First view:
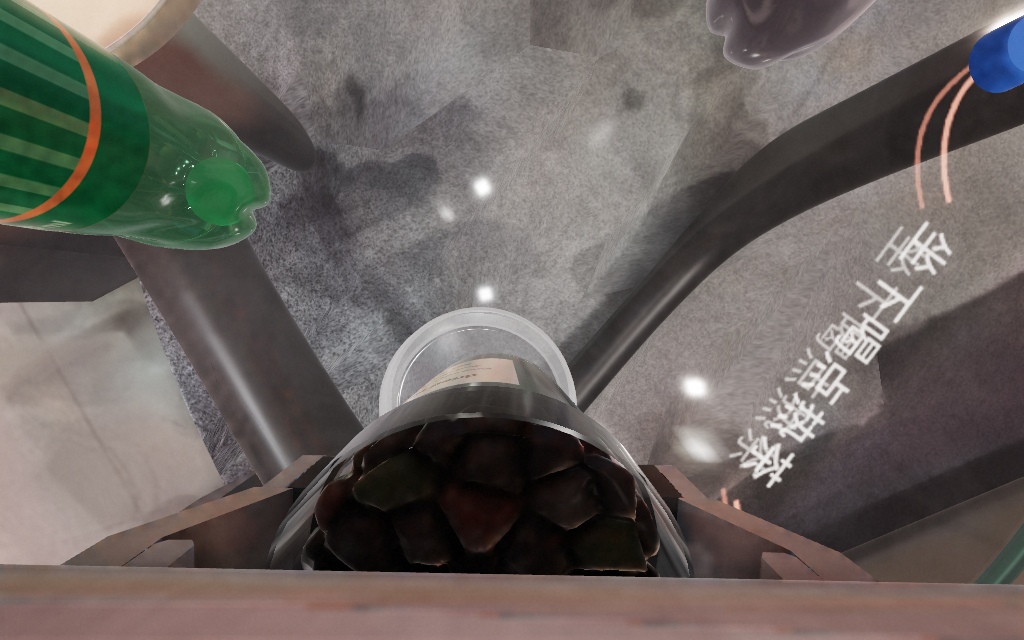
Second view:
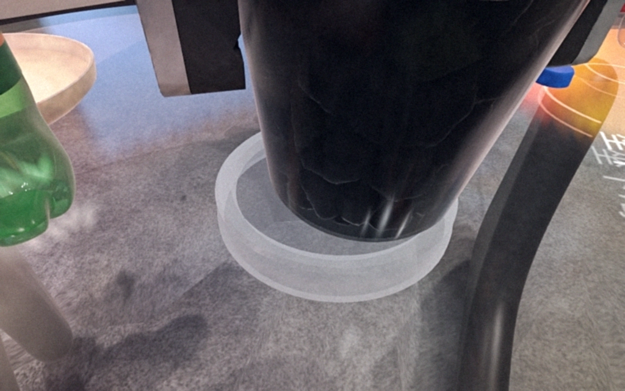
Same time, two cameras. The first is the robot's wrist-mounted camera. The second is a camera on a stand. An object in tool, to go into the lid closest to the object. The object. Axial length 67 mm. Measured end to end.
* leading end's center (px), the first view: (494, 425)
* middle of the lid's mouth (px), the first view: (477, 409)
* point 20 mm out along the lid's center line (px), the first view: (471, 432)
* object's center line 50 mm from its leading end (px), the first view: (486, 535)
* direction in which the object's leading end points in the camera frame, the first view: [-0.02, -0.14, 0.99]
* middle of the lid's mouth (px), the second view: (335, 174)
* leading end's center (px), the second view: (360, 172)
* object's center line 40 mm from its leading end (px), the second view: (389, 23)
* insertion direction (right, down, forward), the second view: [-0.01, 0.75, 0.66]
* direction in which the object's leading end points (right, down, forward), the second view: [-0.05, 0.70, 0.71]
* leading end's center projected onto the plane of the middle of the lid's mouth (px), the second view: (359, 180)
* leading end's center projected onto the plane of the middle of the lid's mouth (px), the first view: (494, 422)
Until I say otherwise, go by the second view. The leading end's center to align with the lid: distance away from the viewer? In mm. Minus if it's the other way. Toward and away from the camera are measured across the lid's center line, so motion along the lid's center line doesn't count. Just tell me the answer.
1.6
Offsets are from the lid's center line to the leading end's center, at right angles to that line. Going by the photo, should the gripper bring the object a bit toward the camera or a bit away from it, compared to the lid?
A bit away from the camera, 1.6 mm.
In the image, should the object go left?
Yes
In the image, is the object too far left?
No
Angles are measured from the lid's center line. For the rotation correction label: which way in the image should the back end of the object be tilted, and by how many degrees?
Left, 3°
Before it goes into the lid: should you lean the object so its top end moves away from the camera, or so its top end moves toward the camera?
away
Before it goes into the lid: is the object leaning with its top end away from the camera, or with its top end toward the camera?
toward
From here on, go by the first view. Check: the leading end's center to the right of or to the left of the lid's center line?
right
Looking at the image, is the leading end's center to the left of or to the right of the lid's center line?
right
